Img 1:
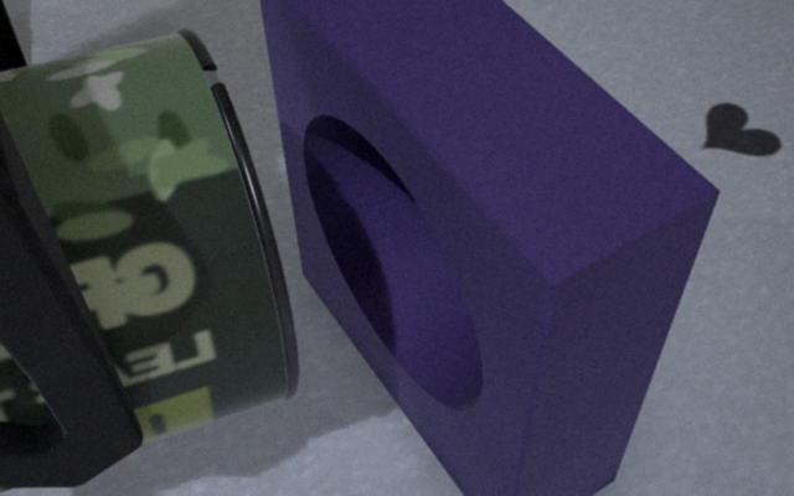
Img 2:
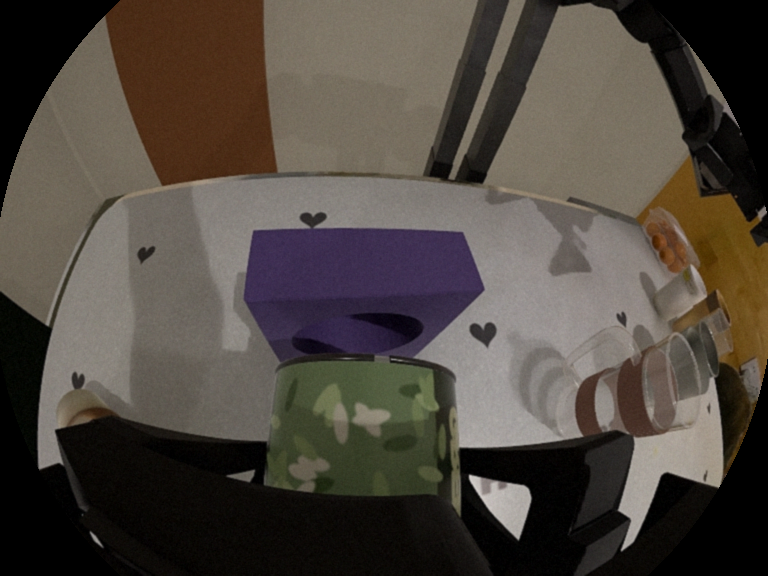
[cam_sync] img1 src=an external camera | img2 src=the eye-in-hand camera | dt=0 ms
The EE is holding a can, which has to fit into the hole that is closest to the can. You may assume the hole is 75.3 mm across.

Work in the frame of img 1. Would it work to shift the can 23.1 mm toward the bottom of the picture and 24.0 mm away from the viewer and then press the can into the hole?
Not yet. Tilt the can's tail end 10.4 degrees toward the bottom of the picture and 3.1 degrees toward the viewer, pivoting on its leading end. Then make that move, and push it straight in.
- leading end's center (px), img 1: (238, 216)
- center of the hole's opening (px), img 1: (385, 265)
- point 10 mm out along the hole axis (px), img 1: (348, 285)
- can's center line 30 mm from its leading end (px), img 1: (82, 258)
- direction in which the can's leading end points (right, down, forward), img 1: [0.92, -0.27, 0.27]
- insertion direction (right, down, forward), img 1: [0.84, -0.44, 0.32]
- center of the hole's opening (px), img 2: (358, 339)
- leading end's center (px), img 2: (365, 382)
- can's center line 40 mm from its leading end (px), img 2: (362, 478)
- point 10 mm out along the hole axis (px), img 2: (360, 356)
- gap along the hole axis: 30.0 mm
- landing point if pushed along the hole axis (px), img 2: (356, 317)
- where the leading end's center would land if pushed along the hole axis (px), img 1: (369, 153)
